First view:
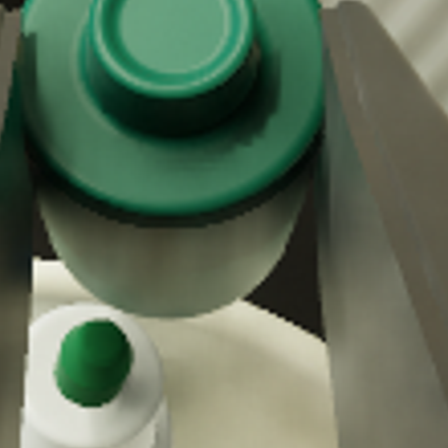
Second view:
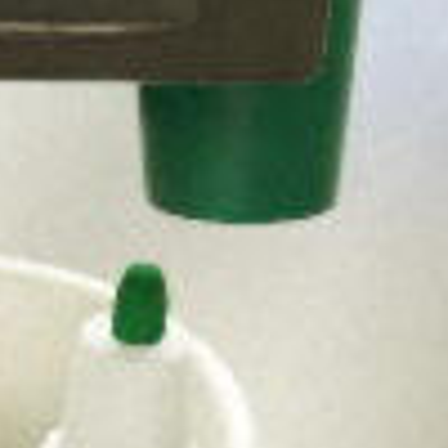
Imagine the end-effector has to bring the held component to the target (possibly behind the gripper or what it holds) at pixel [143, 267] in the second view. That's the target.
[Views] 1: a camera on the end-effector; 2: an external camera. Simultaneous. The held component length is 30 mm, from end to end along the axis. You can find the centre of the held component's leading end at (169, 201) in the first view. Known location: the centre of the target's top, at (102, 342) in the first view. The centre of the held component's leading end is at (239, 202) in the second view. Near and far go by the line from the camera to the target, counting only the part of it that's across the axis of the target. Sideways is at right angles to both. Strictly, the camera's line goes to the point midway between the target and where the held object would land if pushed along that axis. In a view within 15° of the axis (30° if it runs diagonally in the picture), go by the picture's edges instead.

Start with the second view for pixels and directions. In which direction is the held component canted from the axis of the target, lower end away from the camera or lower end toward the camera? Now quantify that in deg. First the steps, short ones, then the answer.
If it were straight, the held component would be seen about 66° from end-on
It's seen about 77° from end-on
Its upper end leans 77 - 66 = 11° away from the camera, so its lower end points toward the camera
Answer: Toward, 11°
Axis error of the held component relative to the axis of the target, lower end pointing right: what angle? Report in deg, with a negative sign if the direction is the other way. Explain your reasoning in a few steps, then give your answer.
Lower end at (239, 202)
10 mm back along its center line: (244, 87)
If it were straight, that would be at (242, 93)
The difference has a component of 2.7 px right
At about 11.78 px/mm, that's 2.7 / 11.78 = 0.2 mm
Its upper end leans asin(0.2 / 10) = 1° that way, so its lower end points left
Answer: -1
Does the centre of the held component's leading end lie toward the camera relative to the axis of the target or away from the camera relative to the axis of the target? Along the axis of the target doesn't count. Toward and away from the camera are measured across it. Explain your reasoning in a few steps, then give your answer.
The second view: lower end at (239, 202), target at (143, 267)
The first view: lower end at (169, 201), target at (102, 342)
Let g be the gap along the axis, d the offset away from the second view's camera, and s the offset to the right in the second view
s ≈ 8.7 mm
In the second view it looks 5.5 mm out along the axis: 0.89 g + 0.45 d - 0.02 s = 5.5
In the first view it looks -1.2 mm across the axis (right is positive): -0.95 d - 0.31 s = -1.2
Solving: g = 7.2 mm, d = -1.6 mm
Answer: Toward
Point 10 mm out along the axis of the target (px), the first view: (125, 306)
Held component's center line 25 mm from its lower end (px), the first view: (166, 48)
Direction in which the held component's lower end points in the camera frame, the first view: [0.00, 0.42, 0.91]
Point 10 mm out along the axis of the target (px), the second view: (142, 166)
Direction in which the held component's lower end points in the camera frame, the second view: [0.01, 0.91, 0.41]
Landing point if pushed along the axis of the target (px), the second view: (237, 274)
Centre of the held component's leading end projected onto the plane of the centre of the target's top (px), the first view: (152, 231)
